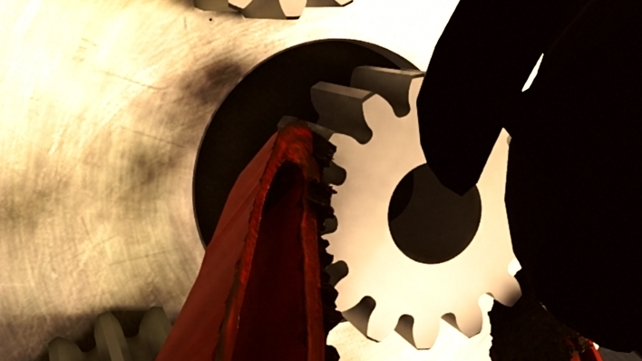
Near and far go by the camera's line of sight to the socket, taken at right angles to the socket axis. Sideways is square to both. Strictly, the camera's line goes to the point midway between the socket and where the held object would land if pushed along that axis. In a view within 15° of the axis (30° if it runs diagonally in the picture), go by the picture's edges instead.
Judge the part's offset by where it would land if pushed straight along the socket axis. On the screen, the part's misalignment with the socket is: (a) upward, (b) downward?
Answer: (a) upward
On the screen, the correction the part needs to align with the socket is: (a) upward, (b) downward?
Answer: (b) downward
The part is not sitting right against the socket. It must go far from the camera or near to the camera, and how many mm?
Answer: Near to the camera, by 5.9 mm.
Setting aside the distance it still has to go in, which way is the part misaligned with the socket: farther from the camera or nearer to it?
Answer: Farther
